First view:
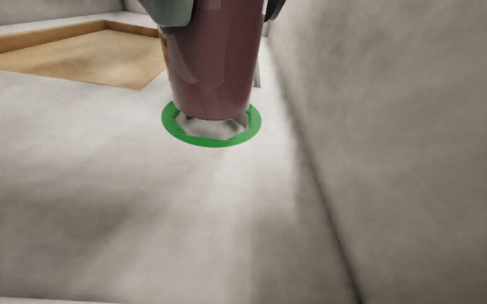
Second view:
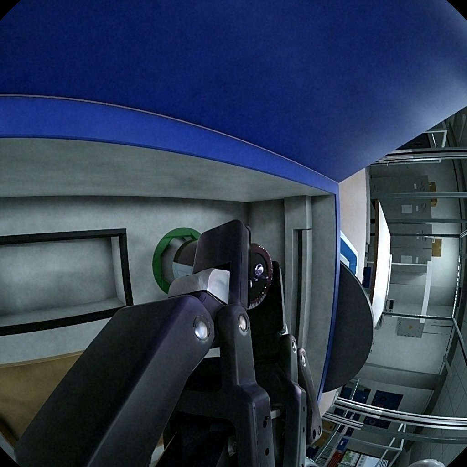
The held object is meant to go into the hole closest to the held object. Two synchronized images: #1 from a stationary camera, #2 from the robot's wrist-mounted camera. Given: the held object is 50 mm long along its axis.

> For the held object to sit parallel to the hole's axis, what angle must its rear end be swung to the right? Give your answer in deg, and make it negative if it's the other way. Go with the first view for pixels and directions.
0
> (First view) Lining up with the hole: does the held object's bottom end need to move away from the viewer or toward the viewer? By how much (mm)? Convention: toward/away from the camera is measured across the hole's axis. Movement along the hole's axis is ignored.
1.7 mm away
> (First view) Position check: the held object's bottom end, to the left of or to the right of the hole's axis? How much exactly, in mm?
0.7 mm left
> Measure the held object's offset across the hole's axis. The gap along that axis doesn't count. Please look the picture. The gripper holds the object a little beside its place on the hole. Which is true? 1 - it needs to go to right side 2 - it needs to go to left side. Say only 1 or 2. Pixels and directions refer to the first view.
1
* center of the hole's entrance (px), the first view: [214, 113]
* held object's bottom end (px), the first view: [212, 101]
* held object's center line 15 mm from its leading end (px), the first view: [212, 61]
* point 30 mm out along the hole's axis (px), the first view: [215, 32]
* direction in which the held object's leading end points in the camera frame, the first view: [-0.13, 0.69, 0.71]
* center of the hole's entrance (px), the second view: [184, 263]
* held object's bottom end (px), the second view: [193, 264]
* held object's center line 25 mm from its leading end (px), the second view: [221, 270]
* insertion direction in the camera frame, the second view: [-0.72, -0.01, 0.69]
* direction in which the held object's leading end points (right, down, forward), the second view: [-0.72, -0.02, 0.70]
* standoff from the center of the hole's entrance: 6.9 mm
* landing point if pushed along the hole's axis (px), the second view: [187, 263]
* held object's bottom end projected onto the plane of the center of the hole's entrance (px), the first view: [213, 115]
